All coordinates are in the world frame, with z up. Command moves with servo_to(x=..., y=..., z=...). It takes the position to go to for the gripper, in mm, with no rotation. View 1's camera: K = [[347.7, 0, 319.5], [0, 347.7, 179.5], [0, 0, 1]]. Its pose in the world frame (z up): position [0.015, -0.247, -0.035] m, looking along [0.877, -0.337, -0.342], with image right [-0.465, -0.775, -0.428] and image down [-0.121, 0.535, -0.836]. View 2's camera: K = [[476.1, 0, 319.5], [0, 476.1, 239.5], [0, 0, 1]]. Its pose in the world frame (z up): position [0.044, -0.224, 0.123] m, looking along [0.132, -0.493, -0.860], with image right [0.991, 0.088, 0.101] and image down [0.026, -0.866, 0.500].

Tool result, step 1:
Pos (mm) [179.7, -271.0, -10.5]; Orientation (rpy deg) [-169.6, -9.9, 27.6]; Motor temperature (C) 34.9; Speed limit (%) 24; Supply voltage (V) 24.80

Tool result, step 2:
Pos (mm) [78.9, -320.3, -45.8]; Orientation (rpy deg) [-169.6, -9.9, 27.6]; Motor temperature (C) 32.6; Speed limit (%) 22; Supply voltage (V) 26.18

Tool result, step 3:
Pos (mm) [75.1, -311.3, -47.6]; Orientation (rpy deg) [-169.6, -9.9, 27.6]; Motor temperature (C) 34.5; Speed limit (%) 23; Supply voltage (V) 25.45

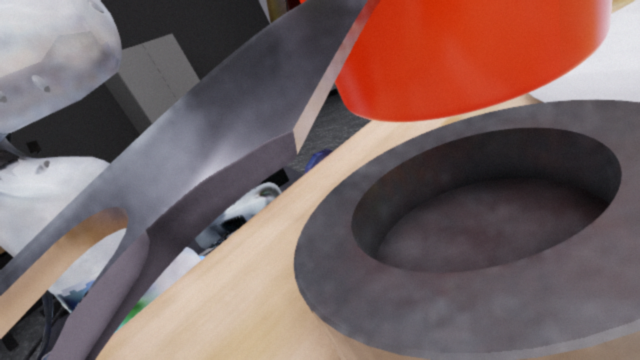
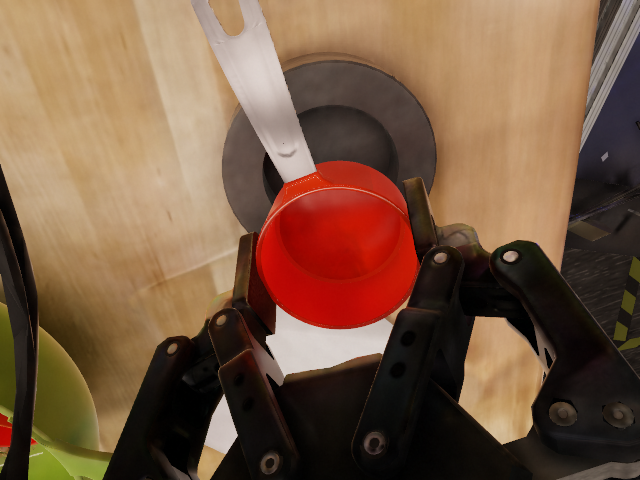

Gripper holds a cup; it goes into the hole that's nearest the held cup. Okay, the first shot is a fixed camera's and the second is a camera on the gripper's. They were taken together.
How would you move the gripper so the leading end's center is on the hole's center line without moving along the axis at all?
servo_to(x=73.8, y=-299.0, z=-47.6)
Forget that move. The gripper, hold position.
servo_to(x=75.1, y=-311.3, z=-47.6)
